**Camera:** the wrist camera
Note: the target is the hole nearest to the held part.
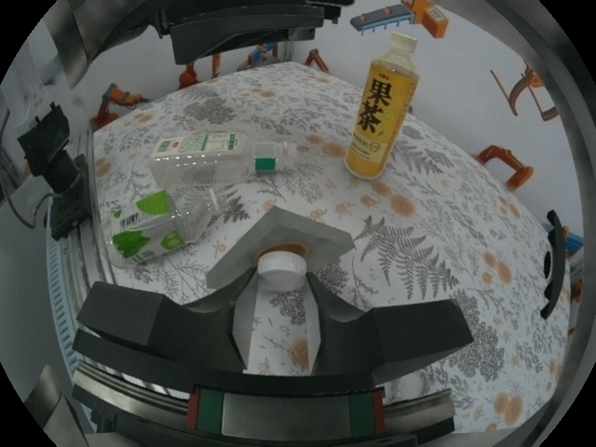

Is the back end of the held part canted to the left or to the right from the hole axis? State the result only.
Left
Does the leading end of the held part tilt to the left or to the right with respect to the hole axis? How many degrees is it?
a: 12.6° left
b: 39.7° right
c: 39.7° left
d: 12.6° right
d
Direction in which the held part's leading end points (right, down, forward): [0.01, -0.75, 0.67]
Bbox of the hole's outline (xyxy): [257, 244, 305, 267]
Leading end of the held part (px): [282, 264]
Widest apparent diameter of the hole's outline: 49 px
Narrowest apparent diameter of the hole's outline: 21 px
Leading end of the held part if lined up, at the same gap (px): [283, 262]
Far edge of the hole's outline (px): [283, 266]
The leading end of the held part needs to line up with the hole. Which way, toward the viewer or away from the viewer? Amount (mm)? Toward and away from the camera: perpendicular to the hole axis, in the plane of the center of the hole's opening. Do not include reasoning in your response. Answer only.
3.0 mm toward
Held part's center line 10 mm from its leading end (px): [281, 277]
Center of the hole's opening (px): [281, 256]
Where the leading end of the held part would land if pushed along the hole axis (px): [281, 258]
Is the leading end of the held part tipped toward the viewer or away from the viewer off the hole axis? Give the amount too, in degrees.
8.5° away
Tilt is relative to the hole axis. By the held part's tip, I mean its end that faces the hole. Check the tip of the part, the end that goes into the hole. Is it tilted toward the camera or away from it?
Away from it
